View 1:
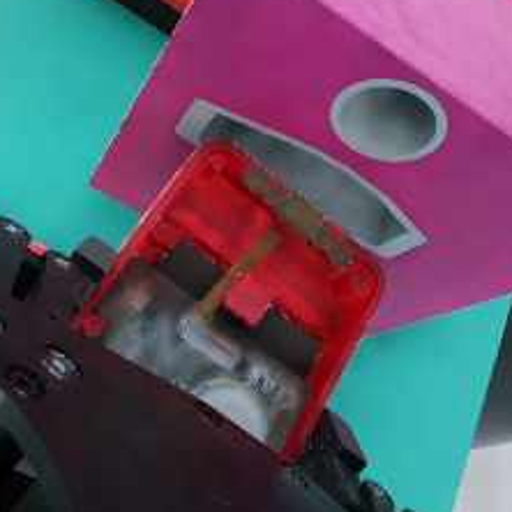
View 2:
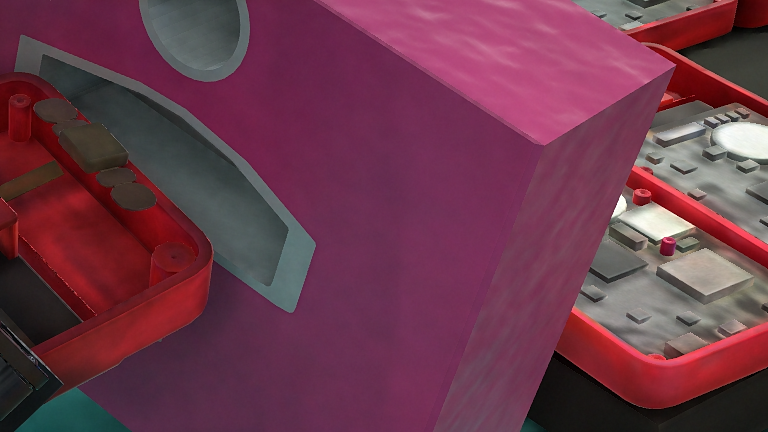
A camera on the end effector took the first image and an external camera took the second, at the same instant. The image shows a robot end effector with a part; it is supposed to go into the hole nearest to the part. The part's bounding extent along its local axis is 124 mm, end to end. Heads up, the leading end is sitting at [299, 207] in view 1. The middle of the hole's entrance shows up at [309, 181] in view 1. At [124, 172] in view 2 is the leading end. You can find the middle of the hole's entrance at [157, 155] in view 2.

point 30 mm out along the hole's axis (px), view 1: [279, 275]
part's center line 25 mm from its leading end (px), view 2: [9, 225]
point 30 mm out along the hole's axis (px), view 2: [42, 210]
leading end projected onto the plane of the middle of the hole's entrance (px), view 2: [156, 156]
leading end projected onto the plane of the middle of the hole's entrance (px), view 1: [308, 181]

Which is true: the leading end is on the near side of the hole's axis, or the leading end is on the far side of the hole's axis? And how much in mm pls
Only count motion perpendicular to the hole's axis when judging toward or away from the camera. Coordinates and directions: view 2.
0 mm

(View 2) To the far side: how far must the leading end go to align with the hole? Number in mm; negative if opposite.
0

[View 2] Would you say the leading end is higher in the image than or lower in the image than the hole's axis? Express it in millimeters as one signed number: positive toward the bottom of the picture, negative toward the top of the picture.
0

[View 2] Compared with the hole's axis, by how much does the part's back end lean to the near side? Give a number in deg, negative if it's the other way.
-14

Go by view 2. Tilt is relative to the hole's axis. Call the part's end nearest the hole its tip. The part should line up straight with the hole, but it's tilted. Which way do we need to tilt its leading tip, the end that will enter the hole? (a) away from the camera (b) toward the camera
a
